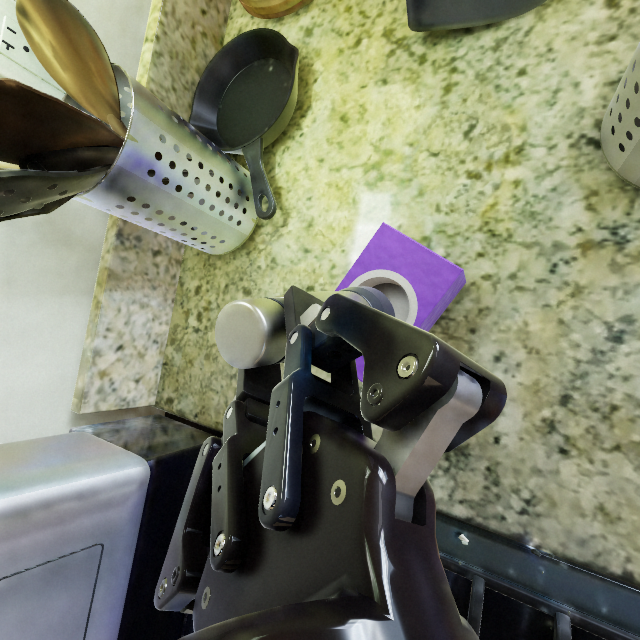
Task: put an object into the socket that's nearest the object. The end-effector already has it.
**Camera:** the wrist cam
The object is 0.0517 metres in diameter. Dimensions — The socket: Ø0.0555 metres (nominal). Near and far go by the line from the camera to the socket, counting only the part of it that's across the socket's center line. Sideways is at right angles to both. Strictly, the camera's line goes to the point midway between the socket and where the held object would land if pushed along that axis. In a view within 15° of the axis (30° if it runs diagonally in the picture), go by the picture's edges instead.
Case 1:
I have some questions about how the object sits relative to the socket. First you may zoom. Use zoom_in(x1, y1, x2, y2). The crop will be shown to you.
zoom_in(190, 160, 430, 400)
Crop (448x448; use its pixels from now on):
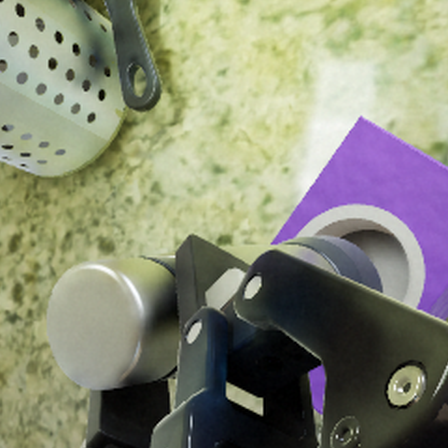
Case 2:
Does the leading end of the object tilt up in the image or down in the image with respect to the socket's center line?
Up
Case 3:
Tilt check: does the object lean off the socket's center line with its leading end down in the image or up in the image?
Up
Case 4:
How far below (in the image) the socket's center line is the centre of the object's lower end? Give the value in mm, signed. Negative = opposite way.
13
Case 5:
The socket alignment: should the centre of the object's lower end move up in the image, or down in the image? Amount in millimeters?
13 mm up
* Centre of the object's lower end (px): [325, 297]
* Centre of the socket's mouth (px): [349, 276]
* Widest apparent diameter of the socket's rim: 119 px
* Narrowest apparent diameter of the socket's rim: 113 px
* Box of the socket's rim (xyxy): [294, 218, 409, 334]
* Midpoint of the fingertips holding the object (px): [171, 310]
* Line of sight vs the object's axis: 22.9 deg
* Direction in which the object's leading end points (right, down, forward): [0.50, -0.05, 0.86]
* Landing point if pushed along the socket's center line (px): [347, 305]
